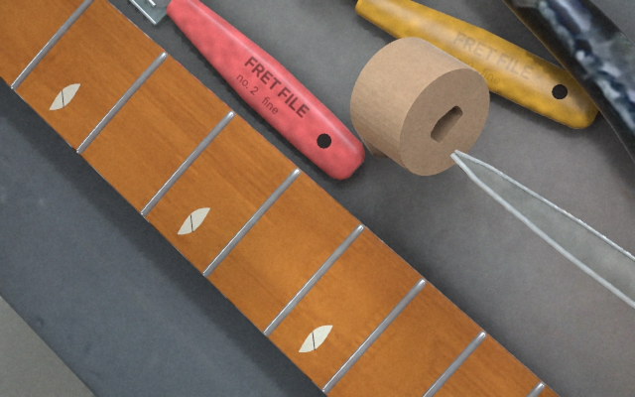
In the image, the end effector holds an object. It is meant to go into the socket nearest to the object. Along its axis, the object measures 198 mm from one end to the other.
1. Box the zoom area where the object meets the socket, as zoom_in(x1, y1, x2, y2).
zoom_in(380, 60, 550, 230)
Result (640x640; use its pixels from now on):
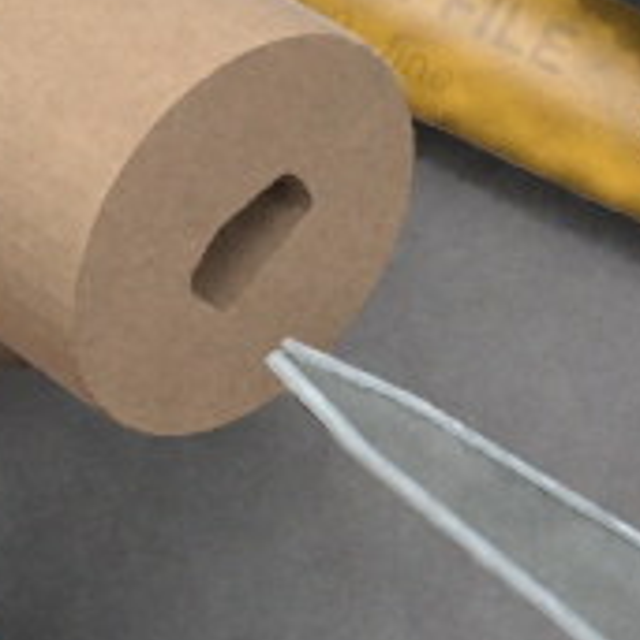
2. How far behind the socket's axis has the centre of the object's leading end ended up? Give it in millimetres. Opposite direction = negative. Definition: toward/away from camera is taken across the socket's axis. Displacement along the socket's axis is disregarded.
-0.5
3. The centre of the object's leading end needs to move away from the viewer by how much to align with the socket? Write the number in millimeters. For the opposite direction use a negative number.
0.5
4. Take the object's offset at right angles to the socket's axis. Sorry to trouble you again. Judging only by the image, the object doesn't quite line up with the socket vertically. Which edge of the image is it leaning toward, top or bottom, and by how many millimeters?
Bottom, 5.7 mm
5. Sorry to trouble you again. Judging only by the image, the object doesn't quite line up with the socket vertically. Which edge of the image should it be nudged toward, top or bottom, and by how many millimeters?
Top, 5.7 mm
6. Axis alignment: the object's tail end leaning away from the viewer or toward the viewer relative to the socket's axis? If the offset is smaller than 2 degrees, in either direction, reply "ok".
Away
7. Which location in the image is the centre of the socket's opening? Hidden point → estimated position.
(247, 239)
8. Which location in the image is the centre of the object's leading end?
(276, 351)
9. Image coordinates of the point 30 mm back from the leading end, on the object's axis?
(579, 566)
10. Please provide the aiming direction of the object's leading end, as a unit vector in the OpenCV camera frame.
[-0.61, -0.52, 0.59]
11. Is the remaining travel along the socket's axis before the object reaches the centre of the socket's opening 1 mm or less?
No
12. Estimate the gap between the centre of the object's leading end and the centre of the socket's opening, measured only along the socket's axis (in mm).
8.7 mm
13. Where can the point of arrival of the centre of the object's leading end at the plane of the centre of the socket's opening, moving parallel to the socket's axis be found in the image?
(200, 299)
